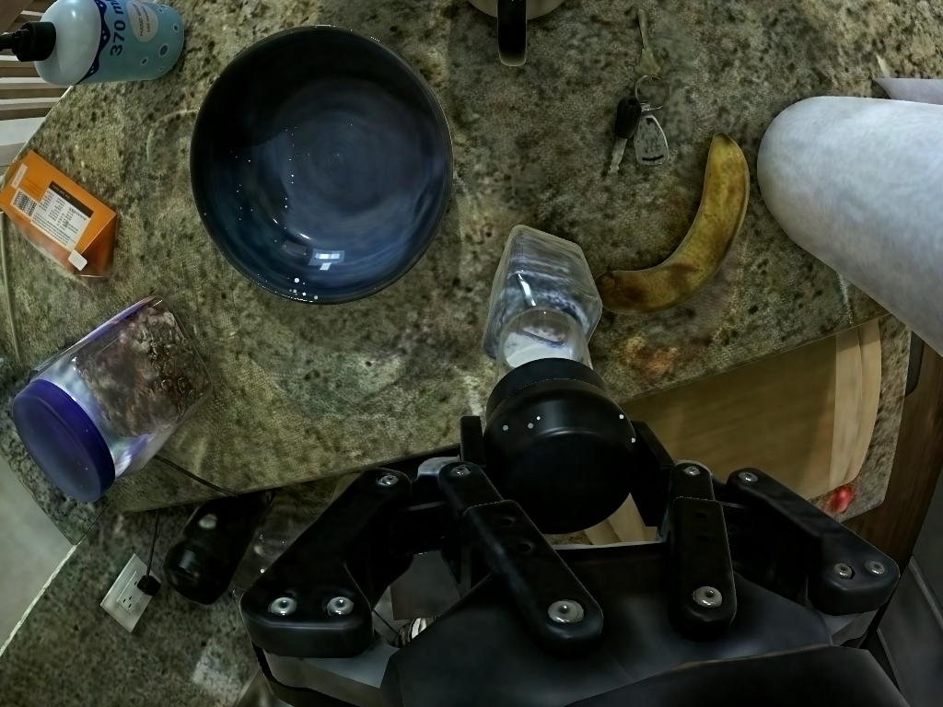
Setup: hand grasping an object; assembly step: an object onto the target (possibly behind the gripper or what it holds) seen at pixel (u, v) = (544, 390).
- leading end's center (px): (548, 413)
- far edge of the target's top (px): (546, 429)
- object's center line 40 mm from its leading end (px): (564, 485)
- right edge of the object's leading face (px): (610, 406)
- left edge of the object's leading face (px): (485, 420)
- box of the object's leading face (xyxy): [485, 357, 610, 462]
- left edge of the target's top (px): (495, 393)
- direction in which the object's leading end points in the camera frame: [0.01, -0.45, 0.89]
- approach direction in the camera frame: [0.10, -0.47, 0.87]
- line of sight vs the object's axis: 35°
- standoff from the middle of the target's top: 27.1 mm
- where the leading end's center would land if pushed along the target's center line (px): (546, 376)

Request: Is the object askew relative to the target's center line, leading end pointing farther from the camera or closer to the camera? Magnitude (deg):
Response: farther, 1°

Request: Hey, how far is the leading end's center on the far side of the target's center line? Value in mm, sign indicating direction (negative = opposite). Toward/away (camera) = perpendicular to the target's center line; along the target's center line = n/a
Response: -7.0

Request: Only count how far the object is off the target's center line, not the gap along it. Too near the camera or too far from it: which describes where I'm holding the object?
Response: Too near the camera.

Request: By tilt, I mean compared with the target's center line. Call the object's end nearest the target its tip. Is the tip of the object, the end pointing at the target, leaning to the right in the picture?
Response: No
